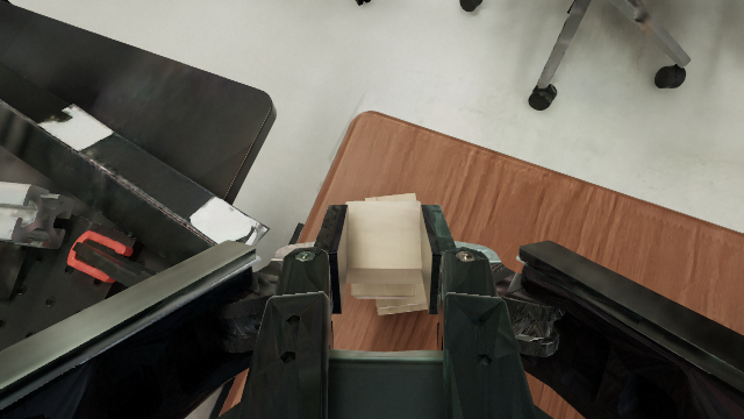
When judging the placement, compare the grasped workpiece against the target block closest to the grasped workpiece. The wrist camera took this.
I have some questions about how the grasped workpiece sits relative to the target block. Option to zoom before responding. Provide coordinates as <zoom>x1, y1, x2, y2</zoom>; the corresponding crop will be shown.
<zoom>330, 170, 490, 330</zoom>
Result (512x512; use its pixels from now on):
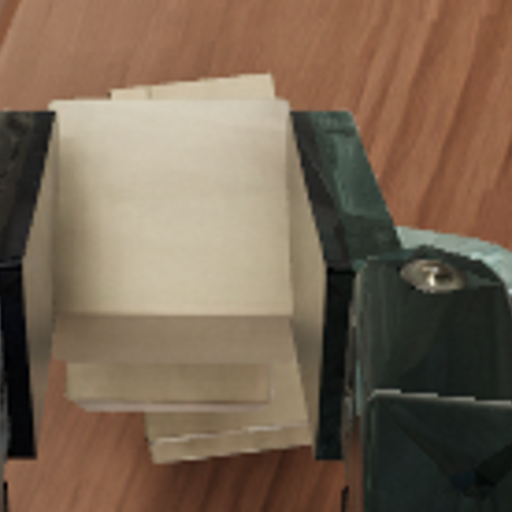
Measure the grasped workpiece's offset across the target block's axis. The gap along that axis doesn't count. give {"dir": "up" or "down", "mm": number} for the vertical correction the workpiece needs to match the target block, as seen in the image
{"dir": "down", "mm": 1.7}
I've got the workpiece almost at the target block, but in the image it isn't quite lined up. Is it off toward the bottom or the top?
top
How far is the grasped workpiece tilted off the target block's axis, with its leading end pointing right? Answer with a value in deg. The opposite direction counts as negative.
0
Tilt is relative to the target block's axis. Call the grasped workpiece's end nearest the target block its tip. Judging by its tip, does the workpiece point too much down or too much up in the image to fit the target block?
down
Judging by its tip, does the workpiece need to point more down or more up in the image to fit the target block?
up
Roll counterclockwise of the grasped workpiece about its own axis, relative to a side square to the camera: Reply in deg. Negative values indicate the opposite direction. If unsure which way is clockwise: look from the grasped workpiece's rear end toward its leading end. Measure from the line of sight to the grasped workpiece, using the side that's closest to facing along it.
1
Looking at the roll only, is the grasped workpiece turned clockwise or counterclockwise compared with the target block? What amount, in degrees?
Counterclockwise, 1 deg
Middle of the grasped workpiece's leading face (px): (170, 256)
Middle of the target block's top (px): (170, 293)
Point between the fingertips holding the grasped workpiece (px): (171, 187)
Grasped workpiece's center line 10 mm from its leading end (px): (170, 216)
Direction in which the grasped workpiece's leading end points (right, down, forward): [0.02, 0.56, 0.83]
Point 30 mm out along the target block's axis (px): (171, 258)
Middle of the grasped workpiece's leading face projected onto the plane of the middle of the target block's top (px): (169, 281)
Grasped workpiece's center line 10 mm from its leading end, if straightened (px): (170, 242)
